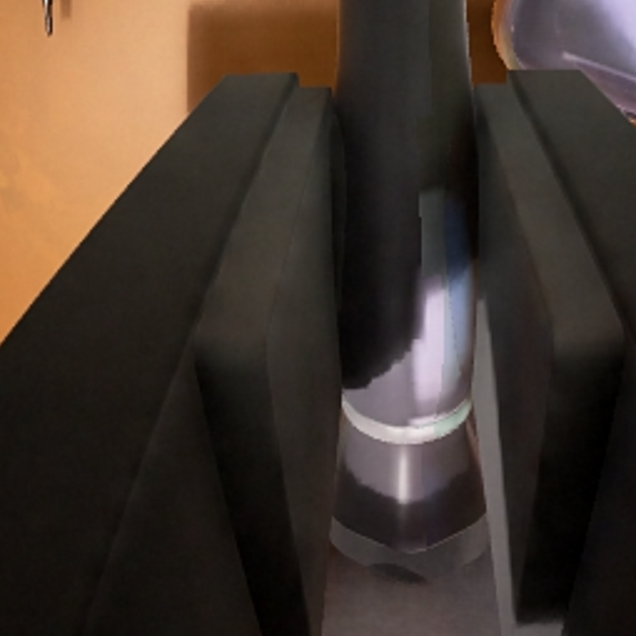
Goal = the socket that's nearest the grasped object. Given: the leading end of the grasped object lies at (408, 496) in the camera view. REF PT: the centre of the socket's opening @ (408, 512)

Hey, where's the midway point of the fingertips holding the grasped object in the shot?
(404, 224)

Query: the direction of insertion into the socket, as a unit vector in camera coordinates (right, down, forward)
[-0.11, 0.89, 0.45]

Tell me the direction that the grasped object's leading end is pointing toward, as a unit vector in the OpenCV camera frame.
[0.02, 0.91, 0.41]

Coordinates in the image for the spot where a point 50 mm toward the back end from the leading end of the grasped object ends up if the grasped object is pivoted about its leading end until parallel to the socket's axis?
(486, 57)

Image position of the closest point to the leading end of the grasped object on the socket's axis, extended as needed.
(412, 494)

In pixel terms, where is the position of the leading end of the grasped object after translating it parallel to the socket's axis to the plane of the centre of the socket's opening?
(404, 515)

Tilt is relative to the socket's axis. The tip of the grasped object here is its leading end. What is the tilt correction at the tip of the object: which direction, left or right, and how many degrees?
Left, 8°

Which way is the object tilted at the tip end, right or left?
Right

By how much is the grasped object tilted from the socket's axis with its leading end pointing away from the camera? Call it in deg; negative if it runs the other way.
-1
